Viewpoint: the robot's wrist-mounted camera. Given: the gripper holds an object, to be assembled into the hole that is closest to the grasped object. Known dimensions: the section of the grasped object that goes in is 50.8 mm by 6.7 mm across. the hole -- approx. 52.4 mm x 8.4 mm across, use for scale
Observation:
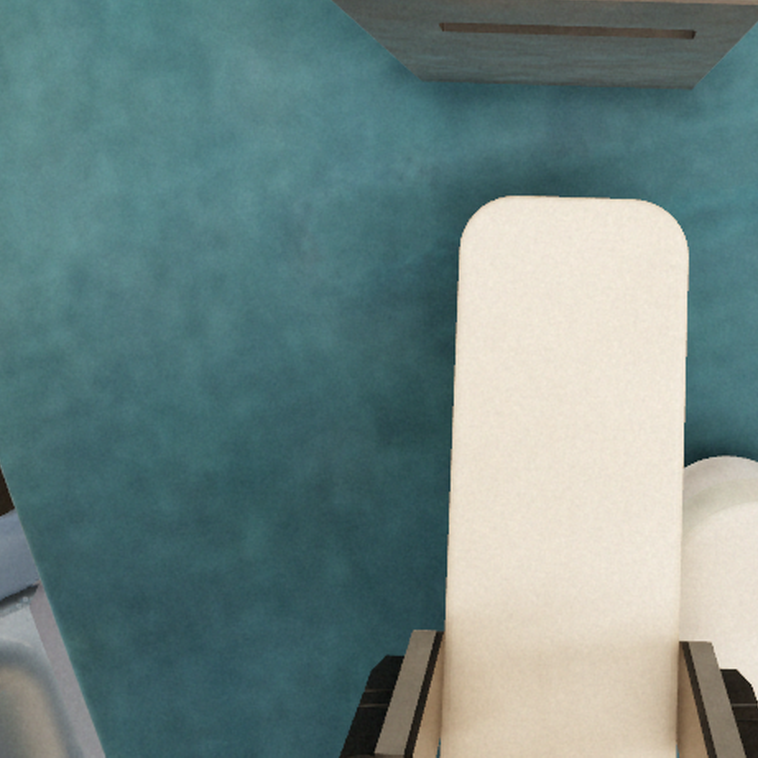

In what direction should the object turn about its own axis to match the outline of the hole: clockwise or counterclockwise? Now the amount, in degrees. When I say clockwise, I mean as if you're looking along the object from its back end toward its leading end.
counterclockwise, 1 deg
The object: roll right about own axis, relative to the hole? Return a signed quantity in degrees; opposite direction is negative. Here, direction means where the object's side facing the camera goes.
1
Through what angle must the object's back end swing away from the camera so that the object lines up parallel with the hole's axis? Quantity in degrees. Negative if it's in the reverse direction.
8
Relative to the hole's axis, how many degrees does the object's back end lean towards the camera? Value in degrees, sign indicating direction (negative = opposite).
8
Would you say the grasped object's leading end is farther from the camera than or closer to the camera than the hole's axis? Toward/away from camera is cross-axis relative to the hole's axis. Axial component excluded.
farther
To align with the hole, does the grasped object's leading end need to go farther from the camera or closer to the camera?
closer
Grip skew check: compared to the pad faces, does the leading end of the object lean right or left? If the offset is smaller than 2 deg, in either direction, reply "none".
none
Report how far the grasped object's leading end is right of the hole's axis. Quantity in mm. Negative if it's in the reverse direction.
3.0
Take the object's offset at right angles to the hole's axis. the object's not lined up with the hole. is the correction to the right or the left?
to the left
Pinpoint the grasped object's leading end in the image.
x=575, y=198
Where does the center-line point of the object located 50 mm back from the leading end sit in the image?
x=568, y=423
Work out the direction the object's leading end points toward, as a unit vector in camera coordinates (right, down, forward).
[0.03, -1.00, 0.05]
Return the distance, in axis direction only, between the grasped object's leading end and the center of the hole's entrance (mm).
33.7 mm
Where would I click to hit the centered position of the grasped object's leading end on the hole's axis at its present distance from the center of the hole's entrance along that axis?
x=561, y=196
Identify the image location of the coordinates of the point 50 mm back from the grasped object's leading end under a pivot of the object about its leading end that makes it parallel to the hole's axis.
x=567, y=417
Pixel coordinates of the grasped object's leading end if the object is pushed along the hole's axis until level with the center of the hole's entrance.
x=581, y=43
